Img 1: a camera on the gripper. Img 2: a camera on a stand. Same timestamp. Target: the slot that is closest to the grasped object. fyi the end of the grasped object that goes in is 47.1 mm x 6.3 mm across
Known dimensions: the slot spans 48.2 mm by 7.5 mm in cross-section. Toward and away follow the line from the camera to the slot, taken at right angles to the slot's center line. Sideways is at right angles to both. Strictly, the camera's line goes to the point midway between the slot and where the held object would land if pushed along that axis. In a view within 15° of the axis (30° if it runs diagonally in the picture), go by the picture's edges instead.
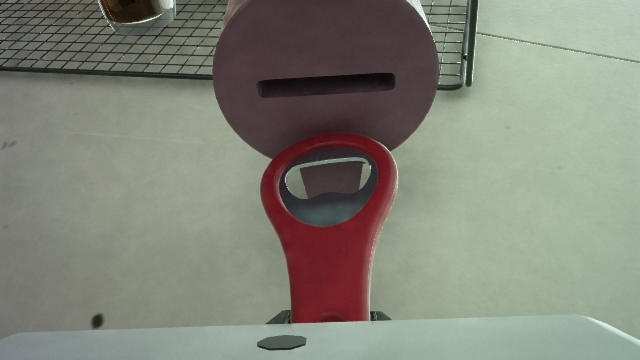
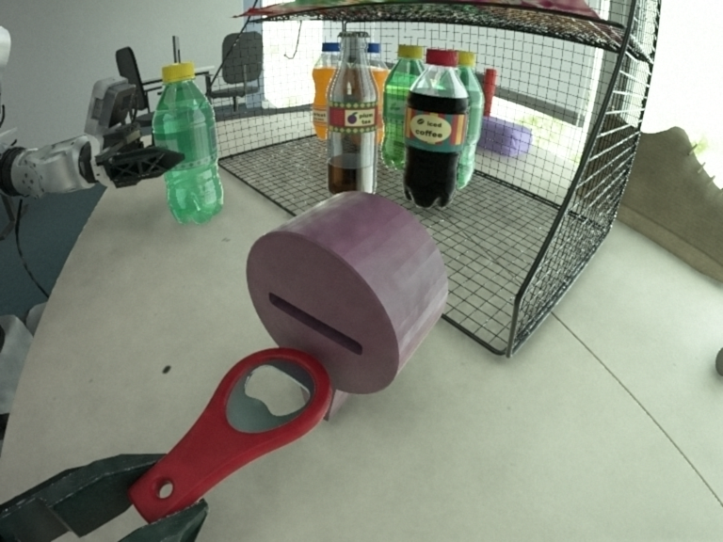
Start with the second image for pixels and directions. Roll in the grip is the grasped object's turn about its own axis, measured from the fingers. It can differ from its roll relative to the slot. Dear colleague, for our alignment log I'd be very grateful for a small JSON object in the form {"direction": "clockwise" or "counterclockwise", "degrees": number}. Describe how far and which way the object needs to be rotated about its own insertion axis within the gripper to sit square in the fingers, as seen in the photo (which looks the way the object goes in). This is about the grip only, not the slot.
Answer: {"direction": "clockwise", "degrees": 6}
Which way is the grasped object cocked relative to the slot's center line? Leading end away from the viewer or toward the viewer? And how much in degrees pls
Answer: 2 deg toward
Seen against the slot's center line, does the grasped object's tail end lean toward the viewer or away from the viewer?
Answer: Away
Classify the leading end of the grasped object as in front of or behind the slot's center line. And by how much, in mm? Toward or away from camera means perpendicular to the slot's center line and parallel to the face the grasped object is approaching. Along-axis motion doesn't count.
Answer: 19.0 mm behind
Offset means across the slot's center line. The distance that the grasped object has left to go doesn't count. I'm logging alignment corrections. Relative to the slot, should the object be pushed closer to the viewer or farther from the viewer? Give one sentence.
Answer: It should be pushed closer to the viewer.
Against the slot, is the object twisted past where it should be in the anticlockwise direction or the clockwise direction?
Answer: anticlockwise
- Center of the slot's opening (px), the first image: x=325, y=85
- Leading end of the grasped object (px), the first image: x=327, y=136
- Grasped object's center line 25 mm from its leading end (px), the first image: x=328, y=182
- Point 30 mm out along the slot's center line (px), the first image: x=328, y=137
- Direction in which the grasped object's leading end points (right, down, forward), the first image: [0.00, -0.68, 0.73]
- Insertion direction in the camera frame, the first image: [-0.01, -0.66, 0.75]
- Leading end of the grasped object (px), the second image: x=311, y=356
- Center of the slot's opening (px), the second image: x=311, y=322
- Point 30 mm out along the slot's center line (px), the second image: x=258, y=369
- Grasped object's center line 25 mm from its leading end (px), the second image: x=271, y=393
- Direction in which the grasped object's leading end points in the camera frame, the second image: [0.57, -0.49, 0.66]
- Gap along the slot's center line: 0.8 mm
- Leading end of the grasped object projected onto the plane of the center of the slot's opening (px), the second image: x=312, y=355
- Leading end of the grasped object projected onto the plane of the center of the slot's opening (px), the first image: x=327, y=135
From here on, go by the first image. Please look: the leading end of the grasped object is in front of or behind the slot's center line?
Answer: Behind
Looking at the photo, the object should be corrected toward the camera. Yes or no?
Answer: Yes
